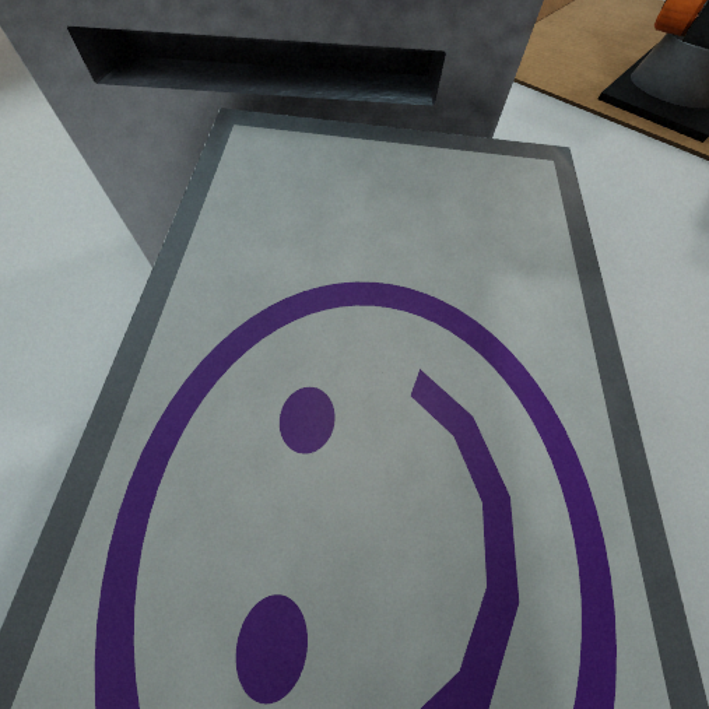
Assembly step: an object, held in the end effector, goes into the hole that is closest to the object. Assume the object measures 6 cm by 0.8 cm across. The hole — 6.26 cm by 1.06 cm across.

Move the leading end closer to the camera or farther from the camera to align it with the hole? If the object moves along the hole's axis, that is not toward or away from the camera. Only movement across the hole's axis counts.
Closer
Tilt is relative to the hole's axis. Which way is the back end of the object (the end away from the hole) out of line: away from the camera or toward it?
Away from the camera
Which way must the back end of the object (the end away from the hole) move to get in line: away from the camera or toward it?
Toward it
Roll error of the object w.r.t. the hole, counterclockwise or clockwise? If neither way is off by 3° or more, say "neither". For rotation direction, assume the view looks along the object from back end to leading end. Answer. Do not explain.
neither
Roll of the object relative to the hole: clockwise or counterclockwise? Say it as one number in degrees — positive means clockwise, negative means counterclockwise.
+1
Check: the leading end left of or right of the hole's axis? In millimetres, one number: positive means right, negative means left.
+25
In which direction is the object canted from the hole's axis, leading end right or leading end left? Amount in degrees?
1° right
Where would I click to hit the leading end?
x=391, y=140
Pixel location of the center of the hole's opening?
x=262, y=68
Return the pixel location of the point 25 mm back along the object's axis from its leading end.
x=380, y=279
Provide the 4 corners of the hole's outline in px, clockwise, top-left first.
x=65, y=25, x=446, y=51, x=434, y=105, x=95, y=83
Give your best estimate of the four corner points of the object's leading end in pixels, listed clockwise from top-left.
x=219, y=106, x=570, y=146, x=547, y=171, x=231, y=135
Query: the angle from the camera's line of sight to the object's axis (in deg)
53
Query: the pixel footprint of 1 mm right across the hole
5.9
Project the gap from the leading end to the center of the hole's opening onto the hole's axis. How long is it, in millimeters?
7 mm
